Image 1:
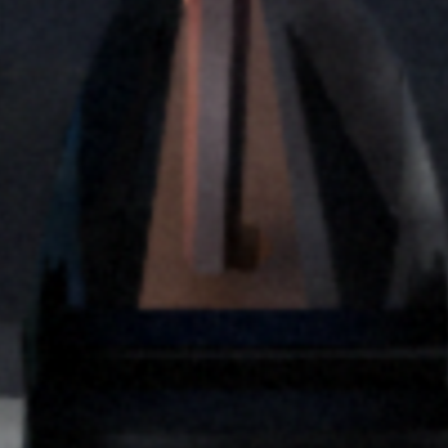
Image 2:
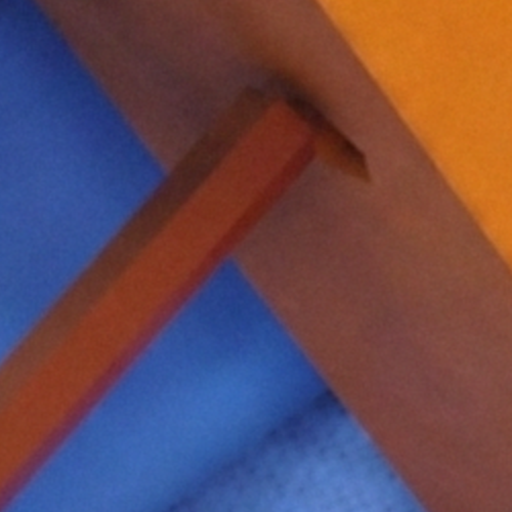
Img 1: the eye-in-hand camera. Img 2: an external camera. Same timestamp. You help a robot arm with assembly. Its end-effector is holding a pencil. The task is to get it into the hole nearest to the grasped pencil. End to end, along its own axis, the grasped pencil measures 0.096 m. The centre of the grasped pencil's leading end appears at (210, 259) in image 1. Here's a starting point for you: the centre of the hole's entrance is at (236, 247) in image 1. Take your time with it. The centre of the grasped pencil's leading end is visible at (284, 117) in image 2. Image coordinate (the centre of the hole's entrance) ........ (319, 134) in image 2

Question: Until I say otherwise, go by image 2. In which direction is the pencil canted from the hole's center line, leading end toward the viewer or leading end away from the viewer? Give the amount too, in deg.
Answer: 1.0° away
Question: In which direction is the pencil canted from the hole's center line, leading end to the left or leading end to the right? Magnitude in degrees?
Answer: 0.5° right
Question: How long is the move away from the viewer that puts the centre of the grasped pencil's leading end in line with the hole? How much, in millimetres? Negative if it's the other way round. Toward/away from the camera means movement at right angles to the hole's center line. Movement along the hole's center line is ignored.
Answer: +5.7
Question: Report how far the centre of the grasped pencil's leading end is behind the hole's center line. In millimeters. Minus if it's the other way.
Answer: -5.7
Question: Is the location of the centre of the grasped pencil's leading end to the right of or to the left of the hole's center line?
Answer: left
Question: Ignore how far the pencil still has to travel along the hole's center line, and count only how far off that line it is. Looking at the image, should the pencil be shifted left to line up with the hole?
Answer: No
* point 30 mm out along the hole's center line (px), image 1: (249, 53)
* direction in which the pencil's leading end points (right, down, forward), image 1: [-0.01, 0.89, 0.45]
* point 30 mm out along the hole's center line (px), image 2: (48, 444)
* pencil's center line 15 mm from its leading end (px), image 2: (147, 271)
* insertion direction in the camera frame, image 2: [0.62, -0.73, 0.29]
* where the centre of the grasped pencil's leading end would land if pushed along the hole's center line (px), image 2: (305, 93)
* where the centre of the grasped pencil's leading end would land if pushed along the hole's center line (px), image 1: (210, 273)
